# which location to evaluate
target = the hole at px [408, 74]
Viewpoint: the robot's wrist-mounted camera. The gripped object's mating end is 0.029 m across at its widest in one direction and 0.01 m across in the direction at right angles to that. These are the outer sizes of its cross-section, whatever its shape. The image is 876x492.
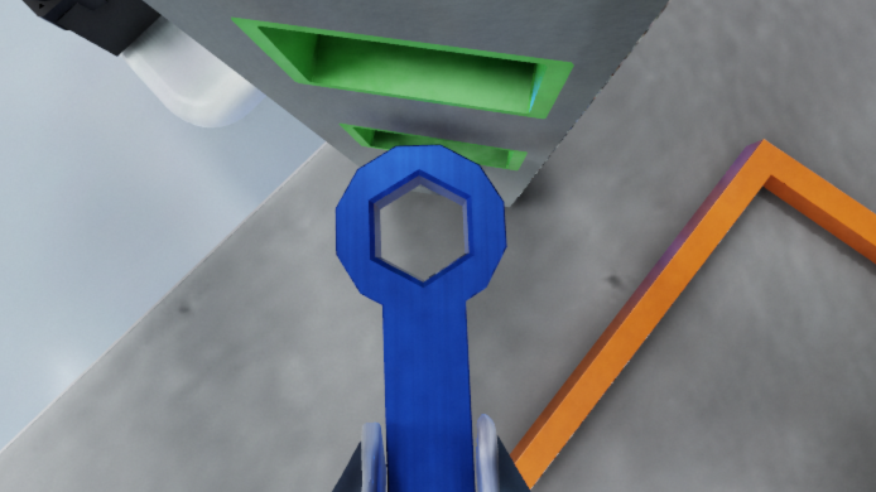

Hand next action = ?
Tilt the gripped object's back end 12 degrees to the left and 3 degrees further from the camera, pivoting on its leading end. Twist it 6 degrees anticlockwise, as seen from its back end. Shift the gripped object 3.9 mm to the left and 21.1 mm nearer to the camera. Then push it straight in.
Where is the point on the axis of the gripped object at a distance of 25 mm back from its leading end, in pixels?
(424, 288)
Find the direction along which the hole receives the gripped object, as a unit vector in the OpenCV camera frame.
[0.18, -0.98, 0.07]
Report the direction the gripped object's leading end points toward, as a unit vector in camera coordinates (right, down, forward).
[-0.05, -0.99, 0.10]
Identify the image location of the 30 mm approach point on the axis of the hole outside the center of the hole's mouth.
(365, 299)
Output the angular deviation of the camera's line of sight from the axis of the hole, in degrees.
67
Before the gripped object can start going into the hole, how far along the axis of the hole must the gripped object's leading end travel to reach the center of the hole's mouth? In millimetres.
5.1 mm
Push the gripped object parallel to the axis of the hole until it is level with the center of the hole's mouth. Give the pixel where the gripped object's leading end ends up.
(423, 126)
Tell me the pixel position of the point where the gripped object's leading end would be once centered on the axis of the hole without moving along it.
(401, 111)
